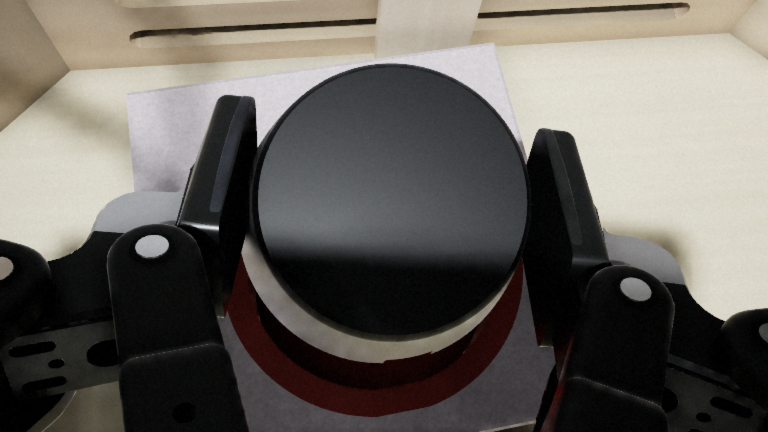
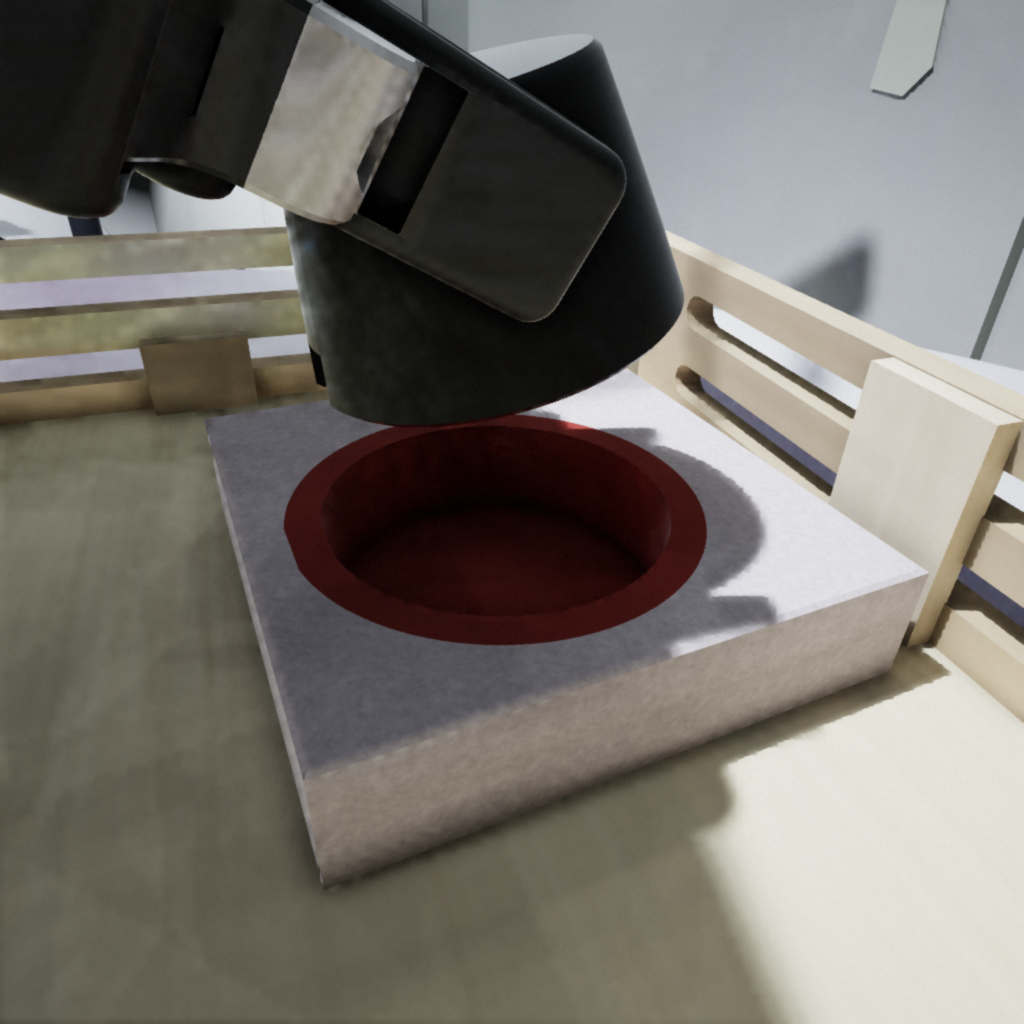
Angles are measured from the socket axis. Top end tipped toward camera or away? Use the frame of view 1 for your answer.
toward

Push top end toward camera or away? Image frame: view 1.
away

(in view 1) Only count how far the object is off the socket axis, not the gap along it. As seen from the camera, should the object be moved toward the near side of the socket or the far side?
far

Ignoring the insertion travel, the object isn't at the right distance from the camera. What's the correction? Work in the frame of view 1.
Move it farther from the camera.

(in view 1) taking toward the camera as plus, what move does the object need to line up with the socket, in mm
-0.7 mm

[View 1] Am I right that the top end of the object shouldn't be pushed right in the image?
Yes

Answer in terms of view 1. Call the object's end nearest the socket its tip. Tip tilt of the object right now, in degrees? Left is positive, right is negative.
+2°

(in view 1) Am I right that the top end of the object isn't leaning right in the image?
No
